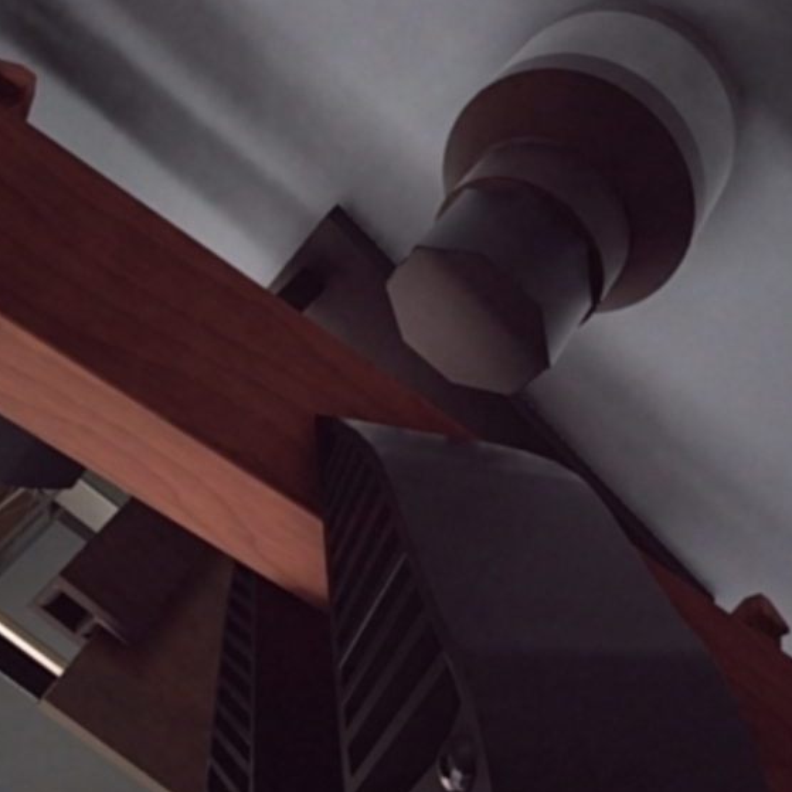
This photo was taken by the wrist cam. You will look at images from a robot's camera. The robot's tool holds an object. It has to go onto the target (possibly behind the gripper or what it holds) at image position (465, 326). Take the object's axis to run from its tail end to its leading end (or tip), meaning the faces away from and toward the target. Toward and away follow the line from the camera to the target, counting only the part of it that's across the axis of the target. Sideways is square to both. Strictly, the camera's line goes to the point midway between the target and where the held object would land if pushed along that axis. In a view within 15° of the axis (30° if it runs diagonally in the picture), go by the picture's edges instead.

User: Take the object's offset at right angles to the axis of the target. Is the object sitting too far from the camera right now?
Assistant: No
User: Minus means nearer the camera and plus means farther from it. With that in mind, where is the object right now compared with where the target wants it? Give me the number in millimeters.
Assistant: -1.8 mm
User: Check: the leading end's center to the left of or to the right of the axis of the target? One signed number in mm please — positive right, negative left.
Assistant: 0.2
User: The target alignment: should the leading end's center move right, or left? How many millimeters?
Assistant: 0.2 mm left
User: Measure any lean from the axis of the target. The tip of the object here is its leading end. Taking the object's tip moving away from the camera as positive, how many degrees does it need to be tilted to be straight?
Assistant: -10°
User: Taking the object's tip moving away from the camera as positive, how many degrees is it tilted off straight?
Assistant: 10°
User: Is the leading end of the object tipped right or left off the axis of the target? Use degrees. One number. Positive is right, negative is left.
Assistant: -8
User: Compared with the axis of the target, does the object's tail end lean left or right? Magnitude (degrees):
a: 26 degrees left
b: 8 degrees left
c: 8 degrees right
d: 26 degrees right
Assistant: c
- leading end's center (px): (434, 368)
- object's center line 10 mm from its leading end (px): (414, 410)
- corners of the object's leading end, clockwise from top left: (20, 58), (774, 598), (751, 605), (18, 86)
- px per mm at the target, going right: 5.9
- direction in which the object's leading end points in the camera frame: [0.34, -0.70, 0.63]
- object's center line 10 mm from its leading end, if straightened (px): (402, 410)
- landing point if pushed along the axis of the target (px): (470, 321)
